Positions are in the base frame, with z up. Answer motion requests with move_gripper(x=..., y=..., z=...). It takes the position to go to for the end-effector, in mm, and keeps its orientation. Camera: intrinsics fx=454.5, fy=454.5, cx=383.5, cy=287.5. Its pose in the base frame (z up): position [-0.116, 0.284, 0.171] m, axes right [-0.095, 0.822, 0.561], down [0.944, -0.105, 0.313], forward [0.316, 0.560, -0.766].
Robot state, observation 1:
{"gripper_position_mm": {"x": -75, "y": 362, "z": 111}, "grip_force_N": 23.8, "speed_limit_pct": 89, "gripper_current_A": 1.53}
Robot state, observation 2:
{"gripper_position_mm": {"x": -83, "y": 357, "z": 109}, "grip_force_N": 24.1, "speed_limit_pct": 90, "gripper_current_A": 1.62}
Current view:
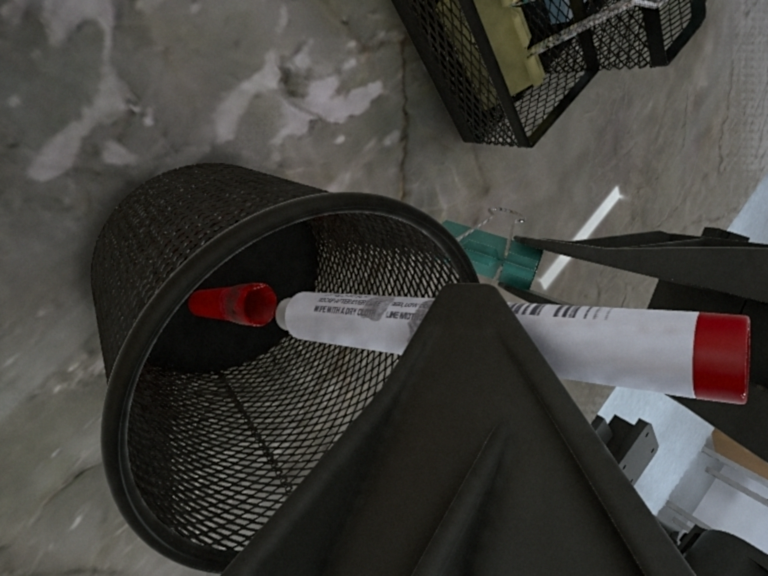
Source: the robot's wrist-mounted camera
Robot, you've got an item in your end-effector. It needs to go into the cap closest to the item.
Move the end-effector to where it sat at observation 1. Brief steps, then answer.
Now at {"x": -83, "y": 357, "z": 109}
Move by {"x": 8, "y": 5, "z": 2}
x: -83 + 8 = -75
y: 357 + 5 = 362
z: 109 + 2 = 111
=> move_gripper(x=-75, y=362, z=111)

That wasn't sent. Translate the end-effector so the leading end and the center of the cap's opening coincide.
move_gripper(x=-83, y=355, z=102)
